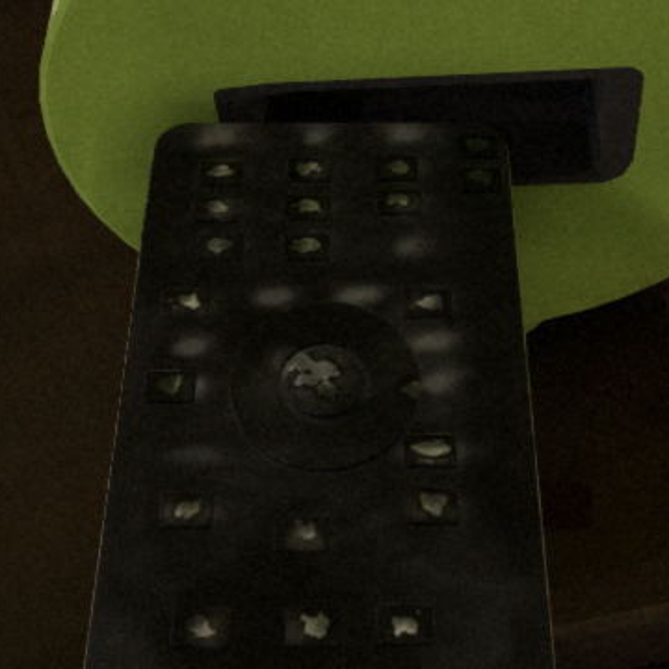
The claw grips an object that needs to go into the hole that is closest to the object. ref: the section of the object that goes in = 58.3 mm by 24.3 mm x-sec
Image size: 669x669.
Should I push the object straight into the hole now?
Not yet. Twist the object 4.3° counterclockwise, as seen from its rear end. Move the object 16.7 mm right and 2.0 mm to the near side. Then guide it straight in.
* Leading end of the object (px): (331, 161)
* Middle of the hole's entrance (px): (429, 135)
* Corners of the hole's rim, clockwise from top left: (246, 93), (609, 77), (599, 174), (266, 187)
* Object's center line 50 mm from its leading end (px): (326, 423)
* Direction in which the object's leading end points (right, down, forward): [0.01, -0.76, 0.65]

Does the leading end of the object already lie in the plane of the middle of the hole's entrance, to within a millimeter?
No
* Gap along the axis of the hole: 4.1 mm
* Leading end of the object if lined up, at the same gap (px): (429, 154)
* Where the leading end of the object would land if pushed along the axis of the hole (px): (332, 143)
